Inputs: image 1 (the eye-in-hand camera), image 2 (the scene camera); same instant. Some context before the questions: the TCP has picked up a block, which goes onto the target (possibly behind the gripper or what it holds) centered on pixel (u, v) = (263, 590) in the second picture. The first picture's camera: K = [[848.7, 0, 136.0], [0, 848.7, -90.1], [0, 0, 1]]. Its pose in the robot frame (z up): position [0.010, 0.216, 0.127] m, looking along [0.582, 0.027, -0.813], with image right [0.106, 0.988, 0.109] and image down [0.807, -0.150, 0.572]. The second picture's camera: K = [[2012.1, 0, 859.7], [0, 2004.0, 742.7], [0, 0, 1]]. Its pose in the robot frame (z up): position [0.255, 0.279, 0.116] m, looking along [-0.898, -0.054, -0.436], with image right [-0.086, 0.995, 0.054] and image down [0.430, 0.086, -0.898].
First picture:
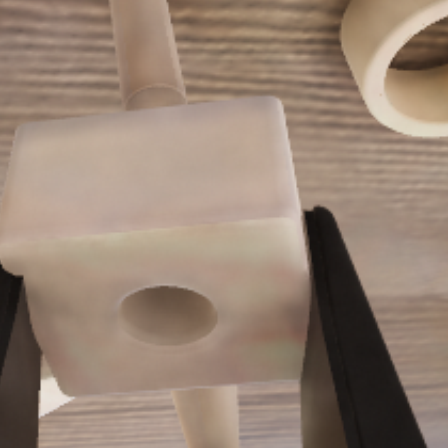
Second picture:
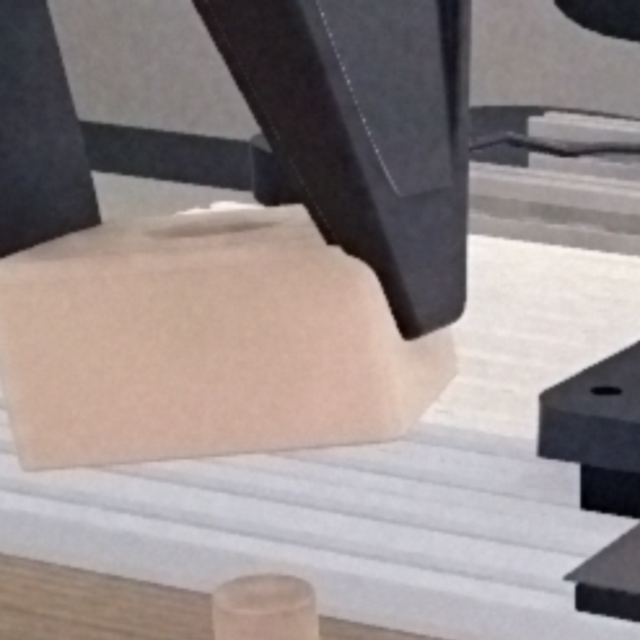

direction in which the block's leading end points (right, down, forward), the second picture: [0.08, 0.93, 0.37]

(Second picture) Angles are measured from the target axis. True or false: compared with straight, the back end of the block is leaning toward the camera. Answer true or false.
false

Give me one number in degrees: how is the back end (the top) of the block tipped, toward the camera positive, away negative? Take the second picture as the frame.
-6°
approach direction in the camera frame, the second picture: [-0.05, 0.90, 0.44]

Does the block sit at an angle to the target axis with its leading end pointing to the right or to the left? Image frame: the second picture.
right
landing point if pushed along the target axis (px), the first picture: (152, 99)
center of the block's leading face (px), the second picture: (256, 418)
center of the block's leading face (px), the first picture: (168, 192)

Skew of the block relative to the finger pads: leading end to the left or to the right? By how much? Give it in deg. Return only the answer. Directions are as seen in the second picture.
left, 1°
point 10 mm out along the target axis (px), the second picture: (254, 479)

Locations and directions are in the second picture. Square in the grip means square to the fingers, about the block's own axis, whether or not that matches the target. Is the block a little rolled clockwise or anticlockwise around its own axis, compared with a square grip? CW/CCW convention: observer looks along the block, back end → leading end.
anticlockwise

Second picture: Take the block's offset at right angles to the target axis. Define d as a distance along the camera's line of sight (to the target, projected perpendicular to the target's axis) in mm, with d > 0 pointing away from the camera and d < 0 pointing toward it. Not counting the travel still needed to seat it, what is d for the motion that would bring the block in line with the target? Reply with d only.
-2.0

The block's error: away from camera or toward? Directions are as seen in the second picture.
Away from the camera.
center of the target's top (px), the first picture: (155, 109)
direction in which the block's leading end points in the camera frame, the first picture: [0.04, -0.54, 0.84]

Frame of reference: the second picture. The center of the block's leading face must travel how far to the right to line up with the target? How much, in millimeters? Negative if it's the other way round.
-0.5
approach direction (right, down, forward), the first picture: [-0.11, -0.57, 0.81]
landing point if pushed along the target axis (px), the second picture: (269, 581)
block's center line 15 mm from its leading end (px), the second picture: (221, 236)
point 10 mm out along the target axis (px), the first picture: (166, 170)
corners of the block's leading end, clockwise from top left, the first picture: (12, 123), (282, 90), (308, 255), (74, 278)
